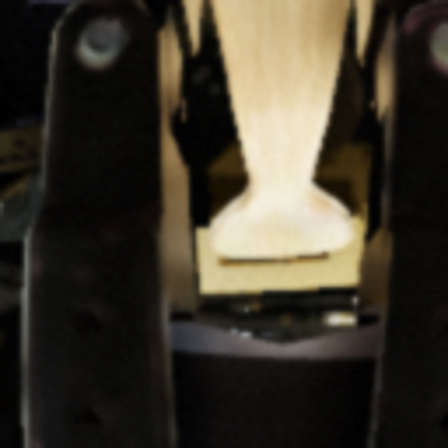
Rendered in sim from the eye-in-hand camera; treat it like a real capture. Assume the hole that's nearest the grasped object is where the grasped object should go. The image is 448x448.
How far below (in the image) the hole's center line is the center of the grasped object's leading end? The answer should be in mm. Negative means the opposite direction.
-0.4
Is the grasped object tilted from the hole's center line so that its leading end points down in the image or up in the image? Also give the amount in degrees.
down, 15 degrees
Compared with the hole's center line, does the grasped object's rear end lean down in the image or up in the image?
up
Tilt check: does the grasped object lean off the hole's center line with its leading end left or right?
left
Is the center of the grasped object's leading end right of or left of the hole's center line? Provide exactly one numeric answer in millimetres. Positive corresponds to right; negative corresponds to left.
5.4
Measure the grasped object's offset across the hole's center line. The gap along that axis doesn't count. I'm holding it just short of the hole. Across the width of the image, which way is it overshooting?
To the right.
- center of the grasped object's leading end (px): x=282, y=253
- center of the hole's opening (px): x=272, y=253
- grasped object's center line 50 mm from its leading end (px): x=281, y=230
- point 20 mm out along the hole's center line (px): x=261, y=256
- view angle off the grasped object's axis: 11 degrees
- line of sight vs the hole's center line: 14 degrees
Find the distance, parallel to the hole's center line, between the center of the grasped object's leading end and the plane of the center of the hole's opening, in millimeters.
Unclear from nearly end-on: about 0 to 24 mm. A look from the side would help.
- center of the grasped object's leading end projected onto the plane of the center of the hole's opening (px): x=283, y=252
